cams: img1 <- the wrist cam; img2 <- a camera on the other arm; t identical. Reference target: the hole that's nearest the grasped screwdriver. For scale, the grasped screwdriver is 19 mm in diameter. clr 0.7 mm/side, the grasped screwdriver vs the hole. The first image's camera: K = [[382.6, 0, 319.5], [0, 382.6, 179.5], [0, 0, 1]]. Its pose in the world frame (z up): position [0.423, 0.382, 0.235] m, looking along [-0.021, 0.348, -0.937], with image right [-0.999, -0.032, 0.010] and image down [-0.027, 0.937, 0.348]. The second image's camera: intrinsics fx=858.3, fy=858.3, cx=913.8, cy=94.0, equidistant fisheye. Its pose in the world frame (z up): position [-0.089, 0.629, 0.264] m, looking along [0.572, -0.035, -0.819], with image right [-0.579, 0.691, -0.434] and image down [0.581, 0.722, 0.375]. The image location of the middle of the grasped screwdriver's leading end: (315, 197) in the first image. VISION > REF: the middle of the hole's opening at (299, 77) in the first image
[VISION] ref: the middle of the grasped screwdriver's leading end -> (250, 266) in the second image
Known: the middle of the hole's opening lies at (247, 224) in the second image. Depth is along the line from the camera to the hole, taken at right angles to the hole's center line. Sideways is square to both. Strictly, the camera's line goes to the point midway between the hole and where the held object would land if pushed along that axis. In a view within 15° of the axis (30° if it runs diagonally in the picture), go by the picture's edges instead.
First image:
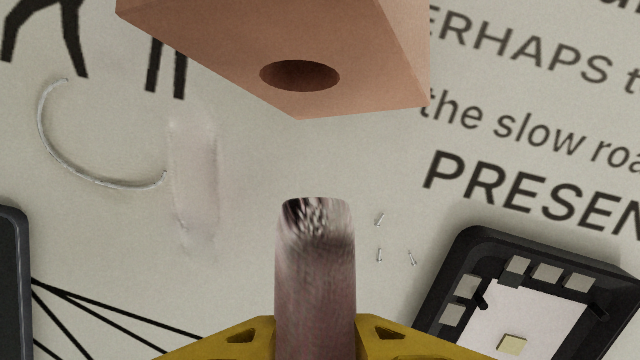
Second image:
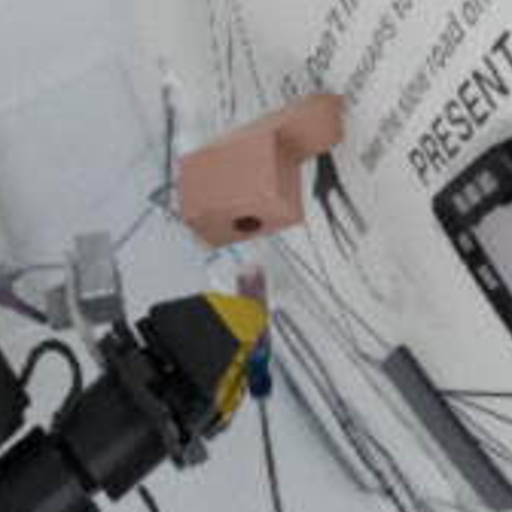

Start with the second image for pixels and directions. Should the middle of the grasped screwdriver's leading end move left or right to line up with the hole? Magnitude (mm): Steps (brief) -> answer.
Leading end at (250, 266), hole at (247, 224)
Gap along the axis ≈ 30.5 mm
Pushed straight in, it lands at (246, 220)
Its miss has a component of 0.7 px left
Scale that way ≈ 1.48 px/mm
Offset = 0.7 / 1.48 = 0.5 mm
=> right, 0.5 mm
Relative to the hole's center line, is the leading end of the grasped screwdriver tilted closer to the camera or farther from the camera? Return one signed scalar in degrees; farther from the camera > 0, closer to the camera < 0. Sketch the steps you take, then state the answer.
If it were straight, the grasped screwdriver would be seen about 65° from end-on
It's seen about 63° from end-on
Its back end leans 65 - 63 = 2° closer to the camera, so its leading end points farther from the camera
=> 2
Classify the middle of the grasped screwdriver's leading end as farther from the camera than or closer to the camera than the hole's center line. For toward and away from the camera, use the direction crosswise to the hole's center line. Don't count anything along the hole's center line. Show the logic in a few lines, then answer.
The second image: leading end at (250, 266), hole at (247, 224)
The first image: leading end at (315, 197), hole at (299, 77)
Let g be the gap along the axis, d the offset away from the second image's camera, and s the offset to the right in the second image
s ≈ -0.5 mm
In the second image it looks 24.8 mm out along the axis: 0.89 g + 0.46 d = 24.8
In the first image it looks 4.8 mm across the axis (right is positive): -1.0 d + 0.05 s = 4.8
Solving: g = 30.4 mm, d = -4.8 mm
=> closer
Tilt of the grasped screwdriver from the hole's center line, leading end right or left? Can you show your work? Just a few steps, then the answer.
Leading end at (250, 266)
50 mm back along its center line: (255, 344)
If it were straight, that would be at (259, 345)
The difference has a component of 3.6 px left
At about 1.59 px/mm, that's 3.6 / 1.59 = 2.3 mm
Its back end leans asin(2.3 / 50) = 3° that way, so its leading end points right
=> right
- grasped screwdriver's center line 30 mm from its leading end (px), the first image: (315, 326)
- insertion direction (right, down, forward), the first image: [0.03, -0.99, 0.13]
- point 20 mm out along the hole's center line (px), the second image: (250, 253)
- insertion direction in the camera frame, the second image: [-0.41, -0.82, 0.41]
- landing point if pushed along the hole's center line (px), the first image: (318, 77)
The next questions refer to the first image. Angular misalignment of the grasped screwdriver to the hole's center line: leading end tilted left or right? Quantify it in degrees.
left, 2 degrees
